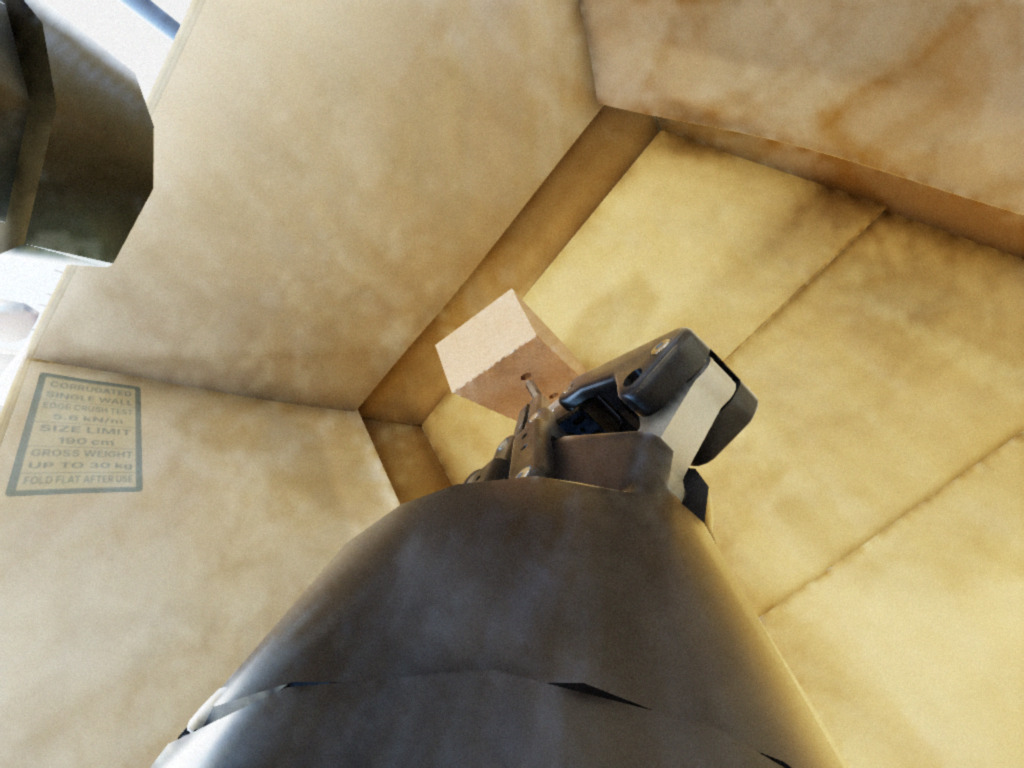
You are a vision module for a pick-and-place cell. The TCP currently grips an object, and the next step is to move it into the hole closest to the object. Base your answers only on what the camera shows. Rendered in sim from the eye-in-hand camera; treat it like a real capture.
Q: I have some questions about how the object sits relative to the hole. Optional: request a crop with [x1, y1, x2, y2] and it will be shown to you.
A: [470, 330, 570, 430]
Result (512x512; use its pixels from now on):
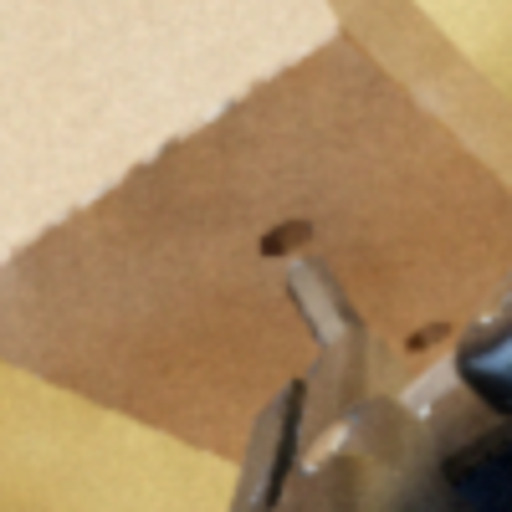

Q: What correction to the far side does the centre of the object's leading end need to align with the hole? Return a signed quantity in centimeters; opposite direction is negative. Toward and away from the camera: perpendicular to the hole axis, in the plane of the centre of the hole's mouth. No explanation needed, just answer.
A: -0.44

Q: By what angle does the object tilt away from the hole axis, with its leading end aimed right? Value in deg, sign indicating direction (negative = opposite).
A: -5

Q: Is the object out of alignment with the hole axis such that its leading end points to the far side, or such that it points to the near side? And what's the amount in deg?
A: Hard to tell from this view: somewhere between 5 degrees to the near side and 23 degrees to the far side. A closer look or another angle would help.

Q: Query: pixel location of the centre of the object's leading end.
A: [303, 272]

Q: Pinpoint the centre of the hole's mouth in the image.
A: [286, 238]

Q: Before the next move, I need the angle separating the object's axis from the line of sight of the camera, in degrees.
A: 54 degrees

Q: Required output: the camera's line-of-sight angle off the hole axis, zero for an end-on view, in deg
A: 61 degrees

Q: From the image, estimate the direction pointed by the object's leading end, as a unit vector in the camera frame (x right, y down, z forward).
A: [-0.39, -0.70, 0.60]

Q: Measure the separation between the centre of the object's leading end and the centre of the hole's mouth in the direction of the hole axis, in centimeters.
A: 0.23 cm

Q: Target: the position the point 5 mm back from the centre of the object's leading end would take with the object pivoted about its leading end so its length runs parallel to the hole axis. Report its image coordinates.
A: [321, 309]

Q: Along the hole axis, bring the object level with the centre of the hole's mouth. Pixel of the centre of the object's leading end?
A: [295, 255]
